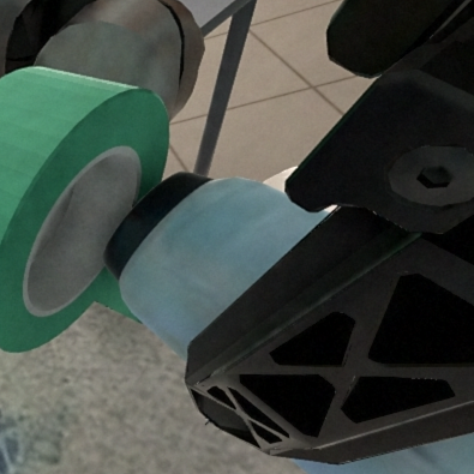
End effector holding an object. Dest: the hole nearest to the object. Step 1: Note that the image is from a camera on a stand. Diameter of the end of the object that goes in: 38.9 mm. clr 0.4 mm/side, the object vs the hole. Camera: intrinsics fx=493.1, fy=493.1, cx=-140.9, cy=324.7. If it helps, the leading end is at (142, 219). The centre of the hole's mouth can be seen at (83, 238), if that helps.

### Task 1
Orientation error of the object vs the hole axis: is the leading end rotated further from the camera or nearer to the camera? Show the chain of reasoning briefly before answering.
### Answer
If it were straight, the object would be seen about 71° from end-on
It's seen about 75° from end-on
Its rear end leans 75 - 71 = 4° further from the camera, so its leading end points nearer to the camera
Final answer: nearer
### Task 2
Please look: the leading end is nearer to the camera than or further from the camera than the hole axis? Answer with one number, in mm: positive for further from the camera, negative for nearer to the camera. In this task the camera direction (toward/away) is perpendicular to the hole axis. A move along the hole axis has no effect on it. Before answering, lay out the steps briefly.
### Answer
Leading end at (142, 219), hole at (83, 238)
Gap along the axis ≈ 2.8 mm
Pushed straight in, it lands at (131, 215)
Its miss has a component of 30.6 px further from the camera
Scale that way ≈ 1.57 px/mm
Offset = 30.6 / 1.57 = 19.5 mm
Final answer: 19.5
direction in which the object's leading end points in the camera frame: [-0.56, -0.66, 0.49]
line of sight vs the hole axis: 67°
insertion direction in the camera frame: [-0.60, -0.50, 0.62]
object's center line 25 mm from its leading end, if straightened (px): (248, 260)
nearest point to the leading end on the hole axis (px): (94, 243)
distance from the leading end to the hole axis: 21.5 mm
